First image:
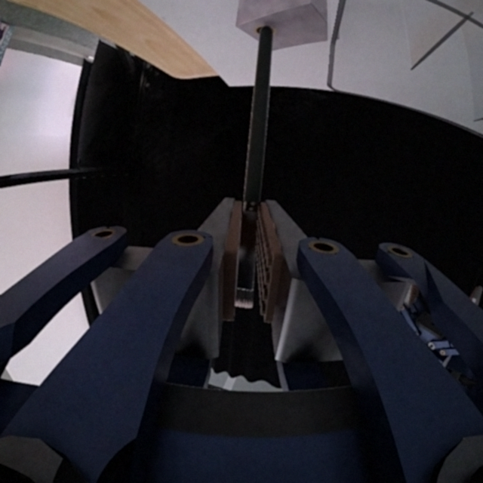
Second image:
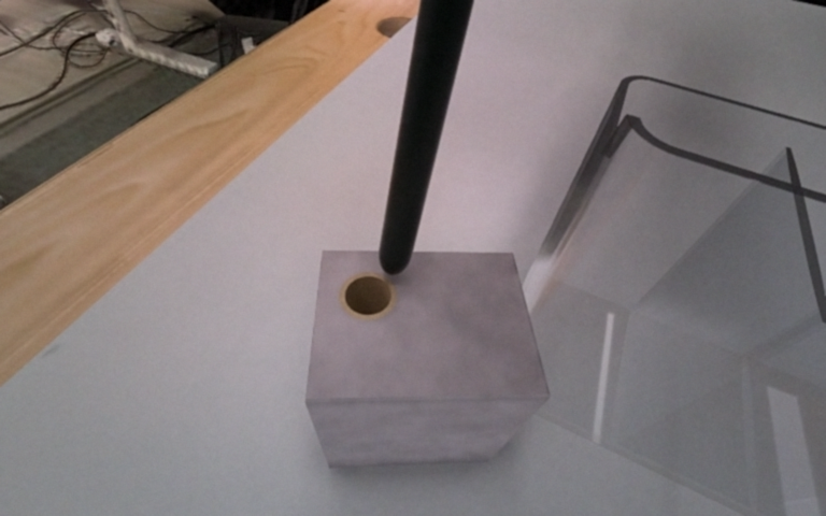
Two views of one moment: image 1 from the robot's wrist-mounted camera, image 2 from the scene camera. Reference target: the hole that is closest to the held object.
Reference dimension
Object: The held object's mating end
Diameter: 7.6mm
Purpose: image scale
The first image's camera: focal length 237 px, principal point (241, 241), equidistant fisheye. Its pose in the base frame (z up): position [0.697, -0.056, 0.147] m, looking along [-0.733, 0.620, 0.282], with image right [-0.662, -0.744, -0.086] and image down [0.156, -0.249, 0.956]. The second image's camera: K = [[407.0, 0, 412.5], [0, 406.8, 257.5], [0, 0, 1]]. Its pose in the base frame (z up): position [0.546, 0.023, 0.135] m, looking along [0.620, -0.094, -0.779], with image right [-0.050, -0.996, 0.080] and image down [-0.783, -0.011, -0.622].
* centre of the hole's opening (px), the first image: (265, 31)
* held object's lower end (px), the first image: (266, 26)
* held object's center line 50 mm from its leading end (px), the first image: (261, 96)
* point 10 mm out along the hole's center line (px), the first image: (264, 43)
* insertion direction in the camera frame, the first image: [0.09, -0.96, -0.28]
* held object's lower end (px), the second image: (391, 272)
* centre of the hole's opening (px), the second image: (368, 295)
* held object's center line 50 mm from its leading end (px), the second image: (438, 40)
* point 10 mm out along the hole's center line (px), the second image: (367, 268)
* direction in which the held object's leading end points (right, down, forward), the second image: [-0.18, 0.71, 0.68]
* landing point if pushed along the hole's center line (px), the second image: (391, 276)
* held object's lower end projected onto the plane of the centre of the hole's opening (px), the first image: (267, 24)
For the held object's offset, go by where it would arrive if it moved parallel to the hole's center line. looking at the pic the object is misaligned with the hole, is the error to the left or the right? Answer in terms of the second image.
to the right
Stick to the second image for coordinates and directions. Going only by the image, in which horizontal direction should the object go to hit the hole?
Leftward
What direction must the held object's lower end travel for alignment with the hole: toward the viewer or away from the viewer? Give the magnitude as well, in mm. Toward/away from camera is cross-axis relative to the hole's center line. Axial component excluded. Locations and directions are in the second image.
toward, 5.5 mm
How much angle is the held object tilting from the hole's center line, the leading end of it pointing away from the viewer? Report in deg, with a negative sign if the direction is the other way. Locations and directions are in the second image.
-8
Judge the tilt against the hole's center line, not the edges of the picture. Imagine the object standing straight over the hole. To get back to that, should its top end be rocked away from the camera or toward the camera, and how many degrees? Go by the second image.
Toward the camera, 8 degrees.
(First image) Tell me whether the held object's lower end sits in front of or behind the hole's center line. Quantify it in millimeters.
in front, 7.5 mm
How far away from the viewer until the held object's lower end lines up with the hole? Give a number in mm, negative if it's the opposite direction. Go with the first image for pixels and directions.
7.5
